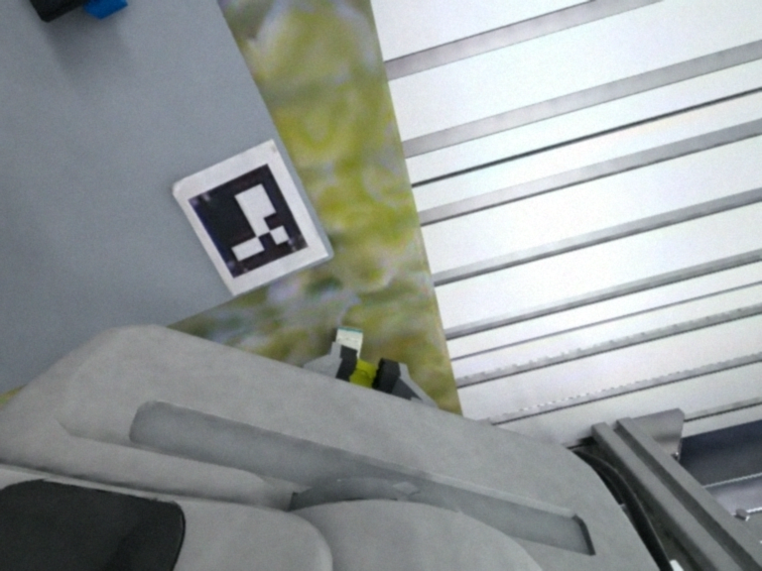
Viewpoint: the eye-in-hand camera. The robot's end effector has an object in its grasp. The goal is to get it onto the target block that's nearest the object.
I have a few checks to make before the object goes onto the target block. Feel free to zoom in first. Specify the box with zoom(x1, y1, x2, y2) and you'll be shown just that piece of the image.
zoom(310, 320, 410, 420)
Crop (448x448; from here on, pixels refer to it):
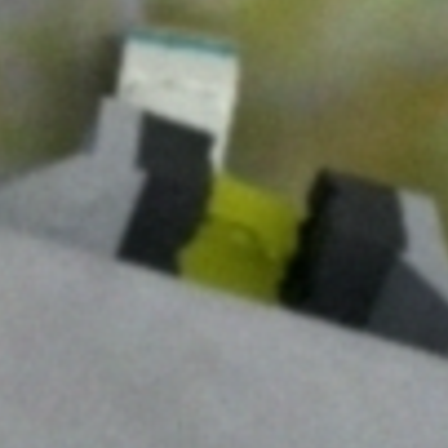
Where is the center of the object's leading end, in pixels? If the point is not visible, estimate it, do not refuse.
(218, 232)
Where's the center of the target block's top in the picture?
(163, 162)
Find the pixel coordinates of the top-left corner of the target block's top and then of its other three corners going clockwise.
(126, 85), (226, 101), (199, 237), (101, 222)
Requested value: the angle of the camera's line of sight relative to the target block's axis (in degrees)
30.5°
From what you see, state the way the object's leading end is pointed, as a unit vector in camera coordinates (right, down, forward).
[-0.04, -0.32, 0.95]
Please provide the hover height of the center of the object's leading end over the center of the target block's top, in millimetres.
16.4 mm
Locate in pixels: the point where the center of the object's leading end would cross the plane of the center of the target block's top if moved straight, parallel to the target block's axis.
(220, 166)
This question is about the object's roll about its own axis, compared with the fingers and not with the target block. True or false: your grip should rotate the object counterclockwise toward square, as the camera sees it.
True
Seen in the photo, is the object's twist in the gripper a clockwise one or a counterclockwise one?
It's a clockwise twist.
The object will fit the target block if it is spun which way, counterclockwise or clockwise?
counterclockwise
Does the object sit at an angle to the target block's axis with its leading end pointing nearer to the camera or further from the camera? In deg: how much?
further, 0.3°
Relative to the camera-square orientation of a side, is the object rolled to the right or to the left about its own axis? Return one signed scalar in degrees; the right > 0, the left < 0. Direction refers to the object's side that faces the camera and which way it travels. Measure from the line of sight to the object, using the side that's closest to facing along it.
26.1
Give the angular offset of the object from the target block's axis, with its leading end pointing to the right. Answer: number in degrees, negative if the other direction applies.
-0.4
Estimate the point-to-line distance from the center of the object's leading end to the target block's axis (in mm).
7.9 mm
